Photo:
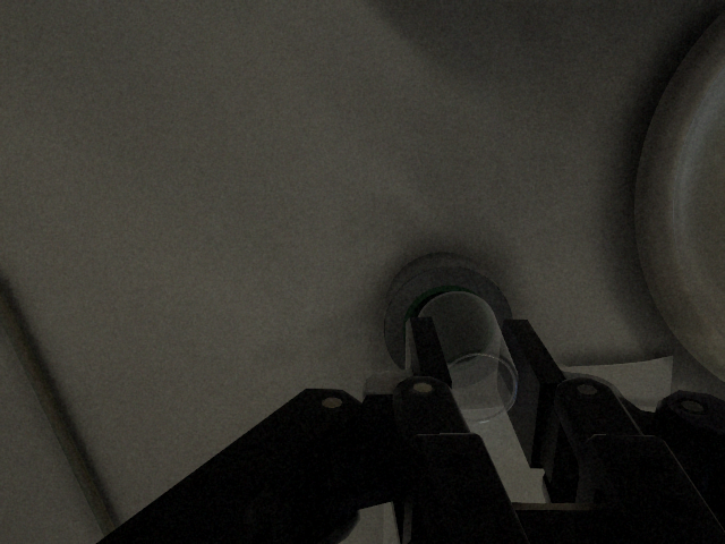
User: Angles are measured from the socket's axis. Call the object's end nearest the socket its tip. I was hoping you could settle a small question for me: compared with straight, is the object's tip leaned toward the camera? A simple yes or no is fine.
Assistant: Yes
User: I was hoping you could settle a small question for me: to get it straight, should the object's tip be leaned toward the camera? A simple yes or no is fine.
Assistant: No
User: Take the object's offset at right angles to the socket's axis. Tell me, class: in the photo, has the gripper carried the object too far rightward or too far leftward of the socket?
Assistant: It has carried it too far rightward.
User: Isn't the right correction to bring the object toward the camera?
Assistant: No
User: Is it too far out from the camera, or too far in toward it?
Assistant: Too far in toward the camera, 4.4 mm.
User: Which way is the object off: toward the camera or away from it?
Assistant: Toward the camera, 4.4 mm.
